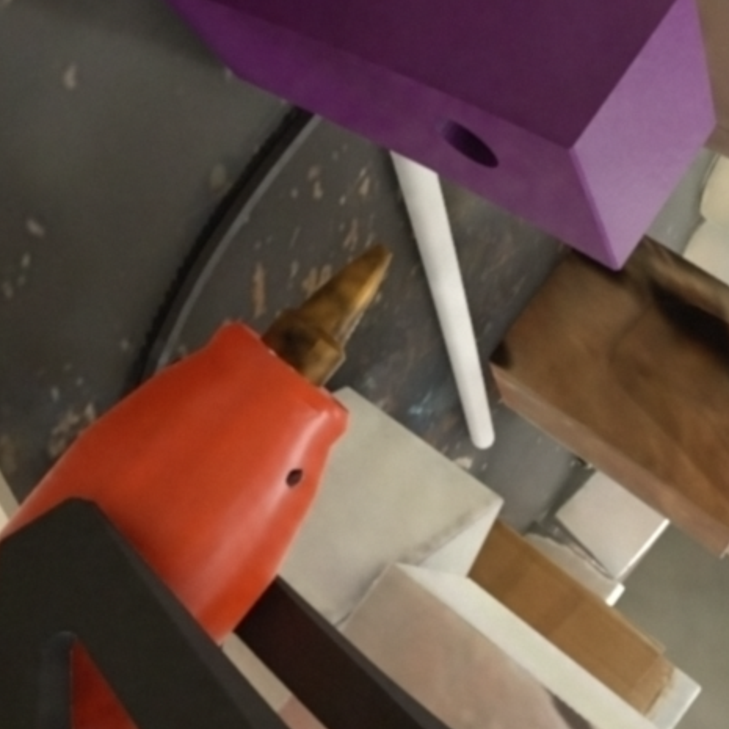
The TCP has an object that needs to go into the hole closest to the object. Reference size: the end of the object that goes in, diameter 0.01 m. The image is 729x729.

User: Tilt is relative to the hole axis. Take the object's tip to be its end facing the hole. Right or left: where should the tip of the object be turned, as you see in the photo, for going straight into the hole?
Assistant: left
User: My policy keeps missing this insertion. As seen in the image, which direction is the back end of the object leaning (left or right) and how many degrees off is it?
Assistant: Left, 3 degrees
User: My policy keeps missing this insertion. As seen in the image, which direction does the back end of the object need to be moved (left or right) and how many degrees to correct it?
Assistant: Right, 3 degrees
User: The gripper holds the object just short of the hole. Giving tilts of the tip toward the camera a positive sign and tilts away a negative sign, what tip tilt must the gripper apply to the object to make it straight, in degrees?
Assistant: -2°
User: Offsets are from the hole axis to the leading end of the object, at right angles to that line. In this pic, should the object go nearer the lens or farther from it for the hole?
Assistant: Farther
